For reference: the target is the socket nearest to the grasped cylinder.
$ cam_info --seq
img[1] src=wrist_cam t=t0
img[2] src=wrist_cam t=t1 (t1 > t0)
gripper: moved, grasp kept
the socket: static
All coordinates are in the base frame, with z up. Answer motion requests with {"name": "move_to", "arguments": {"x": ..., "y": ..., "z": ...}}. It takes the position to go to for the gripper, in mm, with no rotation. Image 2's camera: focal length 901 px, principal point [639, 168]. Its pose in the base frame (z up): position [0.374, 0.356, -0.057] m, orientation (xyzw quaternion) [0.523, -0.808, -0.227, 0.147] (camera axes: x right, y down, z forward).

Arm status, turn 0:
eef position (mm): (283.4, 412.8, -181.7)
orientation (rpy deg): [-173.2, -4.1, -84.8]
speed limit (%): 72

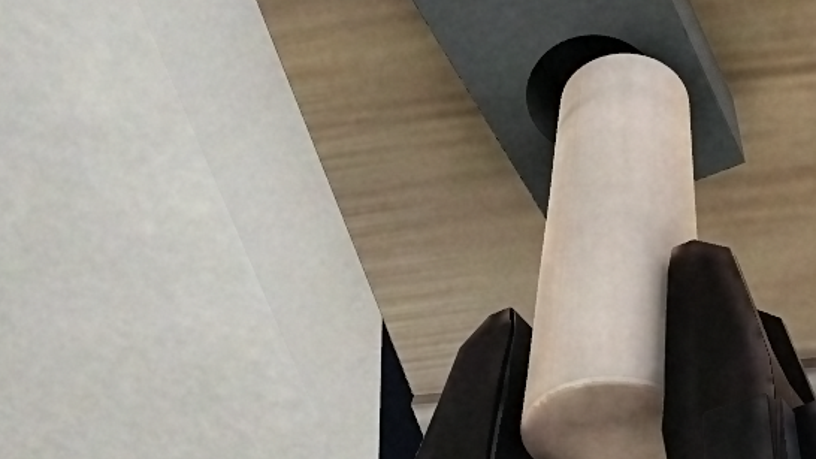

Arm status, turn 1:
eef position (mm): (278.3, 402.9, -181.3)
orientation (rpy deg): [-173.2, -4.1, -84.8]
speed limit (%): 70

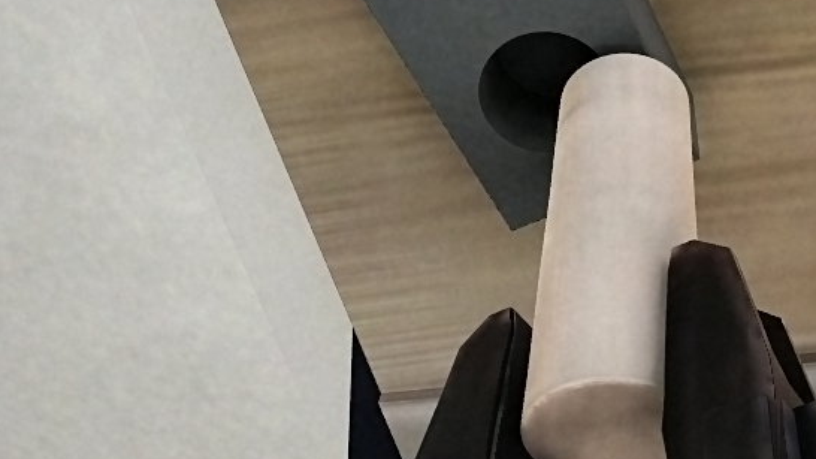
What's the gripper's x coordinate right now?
278.3 mm

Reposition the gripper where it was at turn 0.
{"name": "move_to", "arguments": {"x": 283.4, "y": 412.8, "z": -181.7}}
